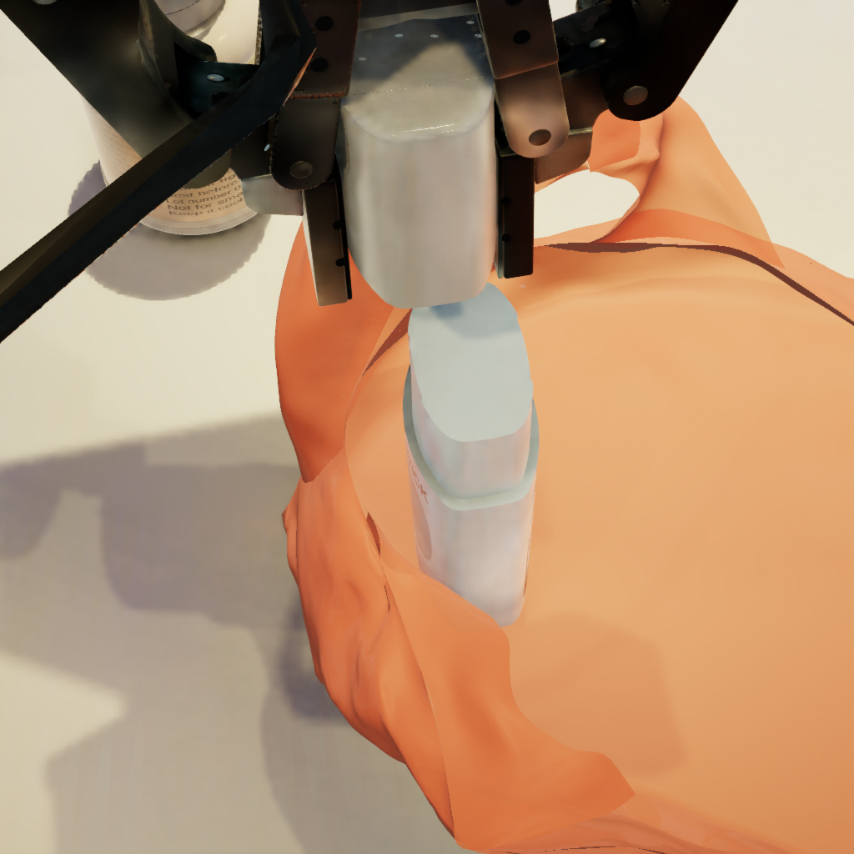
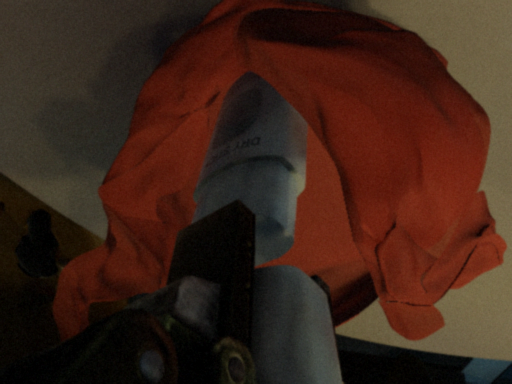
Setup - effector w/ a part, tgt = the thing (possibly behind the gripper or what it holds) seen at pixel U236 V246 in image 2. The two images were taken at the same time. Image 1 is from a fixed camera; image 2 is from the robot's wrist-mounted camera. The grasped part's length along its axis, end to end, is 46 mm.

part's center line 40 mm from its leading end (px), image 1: [409, 69]
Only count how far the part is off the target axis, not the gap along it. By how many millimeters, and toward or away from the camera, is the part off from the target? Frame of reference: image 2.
14.9 mm toward the camera.
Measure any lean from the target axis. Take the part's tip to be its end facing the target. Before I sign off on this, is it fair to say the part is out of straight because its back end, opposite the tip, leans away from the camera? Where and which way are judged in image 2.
No
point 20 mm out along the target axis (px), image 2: [226, 298]
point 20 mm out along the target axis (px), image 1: [468, 307]
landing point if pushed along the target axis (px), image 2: [255, 221]
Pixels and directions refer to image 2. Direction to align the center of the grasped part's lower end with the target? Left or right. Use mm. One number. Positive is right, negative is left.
-4.6
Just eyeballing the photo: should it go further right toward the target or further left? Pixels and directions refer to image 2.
It should go further left.
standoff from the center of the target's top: 32.4 mm
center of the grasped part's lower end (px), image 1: [418, 223]
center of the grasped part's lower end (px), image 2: [240, 313]
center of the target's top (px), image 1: [469, 358]
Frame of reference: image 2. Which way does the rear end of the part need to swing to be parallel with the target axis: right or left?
left
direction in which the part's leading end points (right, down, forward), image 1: [0.04, 0.61, 0.79]
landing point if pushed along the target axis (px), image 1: [423, 310]
